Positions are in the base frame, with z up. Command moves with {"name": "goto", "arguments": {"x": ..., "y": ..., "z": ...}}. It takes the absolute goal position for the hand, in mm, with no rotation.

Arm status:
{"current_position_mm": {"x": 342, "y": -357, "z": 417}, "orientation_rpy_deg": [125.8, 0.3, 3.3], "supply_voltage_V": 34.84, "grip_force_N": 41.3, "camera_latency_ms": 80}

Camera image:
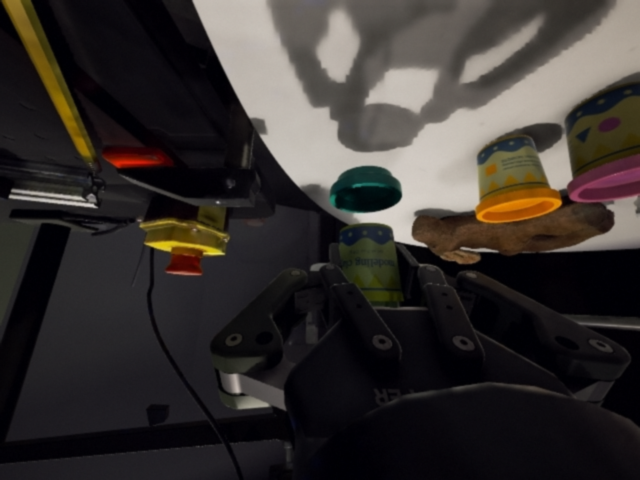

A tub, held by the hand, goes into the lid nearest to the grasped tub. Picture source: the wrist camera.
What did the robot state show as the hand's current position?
{"x": 342, "y": -357, "z": 417}
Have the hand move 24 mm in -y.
{"name": "goto", "arguments": {"x": 342, "y": -381, "z": 417}}
